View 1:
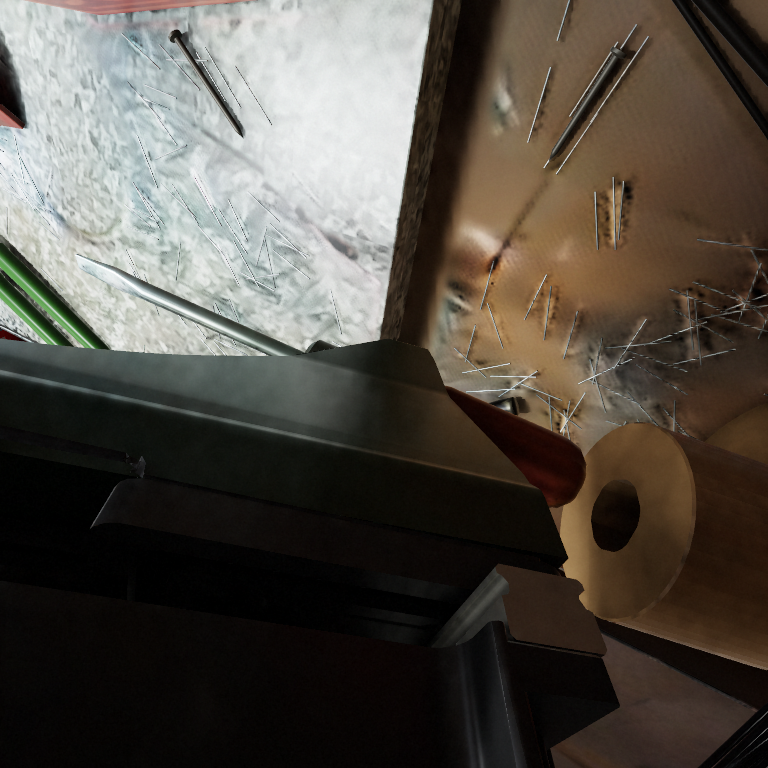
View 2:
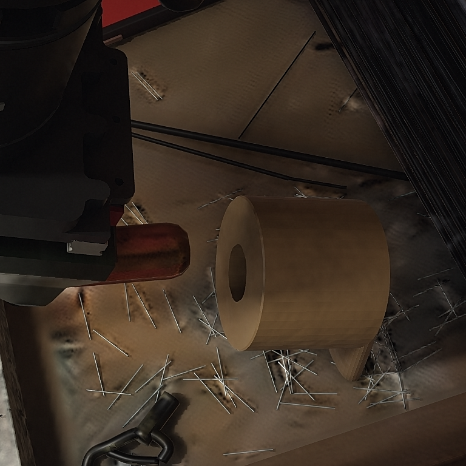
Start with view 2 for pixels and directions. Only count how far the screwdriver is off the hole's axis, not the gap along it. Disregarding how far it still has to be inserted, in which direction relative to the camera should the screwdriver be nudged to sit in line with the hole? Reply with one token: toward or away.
toward
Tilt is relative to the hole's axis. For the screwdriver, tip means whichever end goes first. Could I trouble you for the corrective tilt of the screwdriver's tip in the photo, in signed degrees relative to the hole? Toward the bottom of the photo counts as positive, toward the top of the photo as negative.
+5.1°
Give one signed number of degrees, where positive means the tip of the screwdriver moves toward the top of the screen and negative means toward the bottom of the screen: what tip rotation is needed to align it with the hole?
-5.1
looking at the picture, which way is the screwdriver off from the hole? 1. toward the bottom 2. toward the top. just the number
2
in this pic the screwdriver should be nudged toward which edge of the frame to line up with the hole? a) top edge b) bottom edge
b
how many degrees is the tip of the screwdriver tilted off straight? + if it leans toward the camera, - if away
+8.6°
